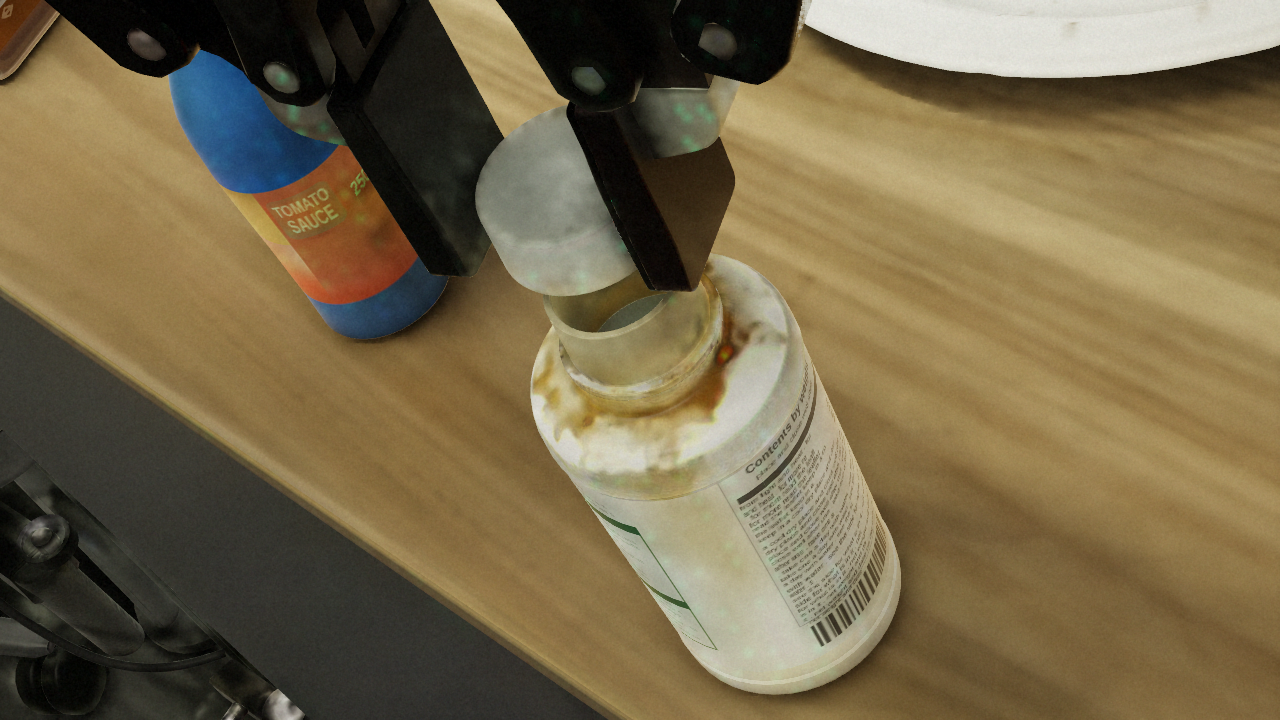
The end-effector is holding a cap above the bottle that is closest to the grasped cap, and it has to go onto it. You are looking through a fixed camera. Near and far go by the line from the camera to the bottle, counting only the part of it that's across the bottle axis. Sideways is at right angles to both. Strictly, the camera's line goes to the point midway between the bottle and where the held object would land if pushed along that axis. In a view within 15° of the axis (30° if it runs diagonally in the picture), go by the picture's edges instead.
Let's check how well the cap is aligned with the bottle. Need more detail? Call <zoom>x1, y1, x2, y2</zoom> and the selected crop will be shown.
<zoom>450, 60, 730, 340</zoom>
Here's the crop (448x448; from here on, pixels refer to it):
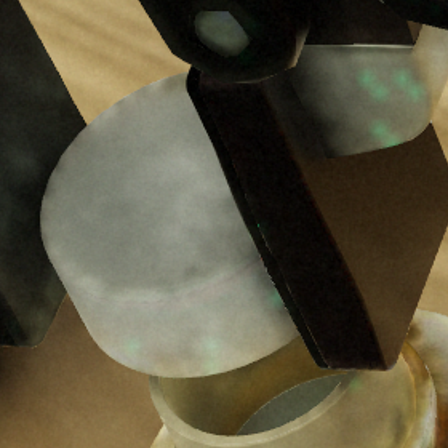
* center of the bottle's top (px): (258, 348)
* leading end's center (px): (221, 259)
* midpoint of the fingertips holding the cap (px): (218, 281)
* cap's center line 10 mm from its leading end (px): (181, 186)
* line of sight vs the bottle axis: 44°
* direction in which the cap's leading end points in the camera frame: [0.33, 0.58, 0.75]
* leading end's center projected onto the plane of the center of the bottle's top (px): (241, 294)
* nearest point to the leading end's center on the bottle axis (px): (239, 313)
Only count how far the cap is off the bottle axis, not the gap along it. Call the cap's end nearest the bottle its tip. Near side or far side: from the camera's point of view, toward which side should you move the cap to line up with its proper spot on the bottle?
Near side
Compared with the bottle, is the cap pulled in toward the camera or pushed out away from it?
Pushed out
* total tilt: 0°
